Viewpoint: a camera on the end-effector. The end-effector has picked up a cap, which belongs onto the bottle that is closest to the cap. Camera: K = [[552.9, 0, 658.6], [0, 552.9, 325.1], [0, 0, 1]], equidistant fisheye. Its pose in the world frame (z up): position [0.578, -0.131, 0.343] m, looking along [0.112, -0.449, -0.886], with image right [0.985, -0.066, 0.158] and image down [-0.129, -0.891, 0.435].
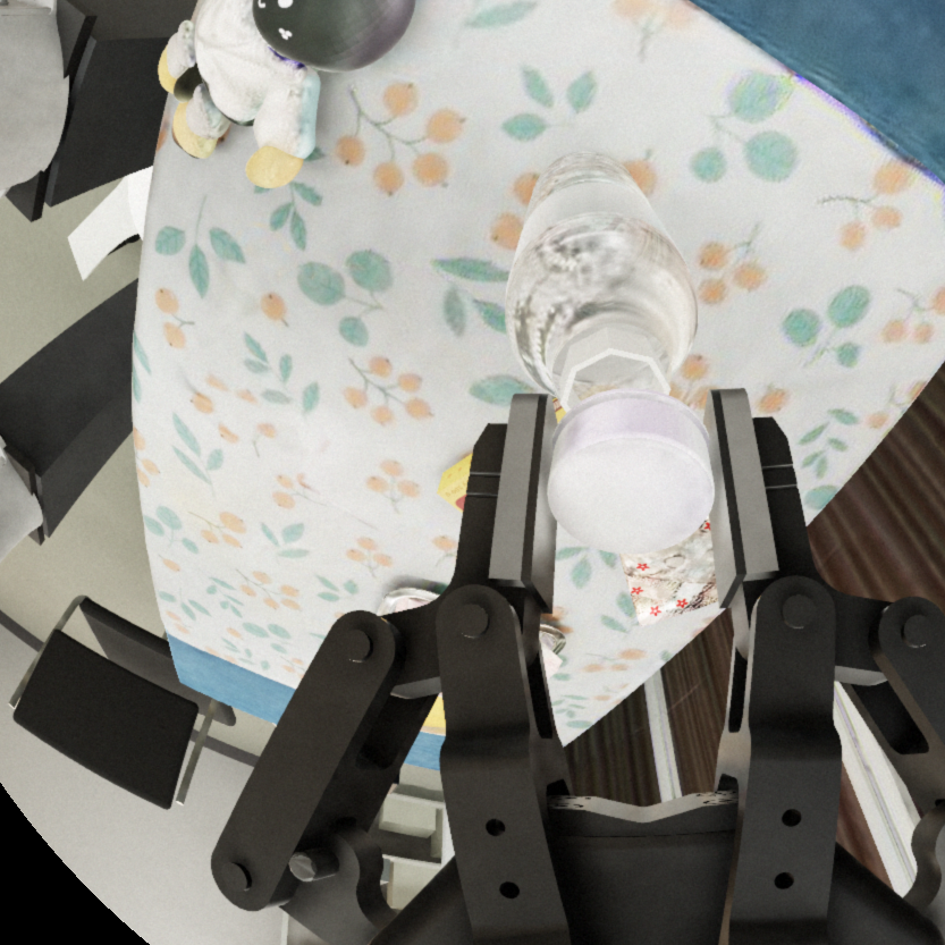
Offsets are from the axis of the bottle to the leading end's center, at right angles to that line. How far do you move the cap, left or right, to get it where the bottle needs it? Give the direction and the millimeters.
1 mm left
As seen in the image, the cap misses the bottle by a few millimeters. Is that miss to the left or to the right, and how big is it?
To the right, 1 mm
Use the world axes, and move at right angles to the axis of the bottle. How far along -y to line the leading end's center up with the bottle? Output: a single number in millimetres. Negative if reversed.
1
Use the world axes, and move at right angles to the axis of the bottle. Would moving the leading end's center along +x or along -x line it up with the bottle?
-x
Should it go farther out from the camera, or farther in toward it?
Farther out from the camera, 1 mm.
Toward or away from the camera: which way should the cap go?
Away from the camera
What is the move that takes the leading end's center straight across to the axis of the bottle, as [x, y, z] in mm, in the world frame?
[-1.0, -1.4, 0.0]
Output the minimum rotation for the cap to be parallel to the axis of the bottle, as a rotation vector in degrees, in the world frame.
[1, 6, 0]
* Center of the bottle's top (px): (615, 397)
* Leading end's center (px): (630, 454)
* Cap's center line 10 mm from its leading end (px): (631, 488)
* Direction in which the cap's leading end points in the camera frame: [-0.05, -0.44, 0.90]
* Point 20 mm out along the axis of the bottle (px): (624, 451)
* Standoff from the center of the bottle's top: 23 mm
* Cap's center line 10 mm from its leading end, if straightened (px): (637, 488)
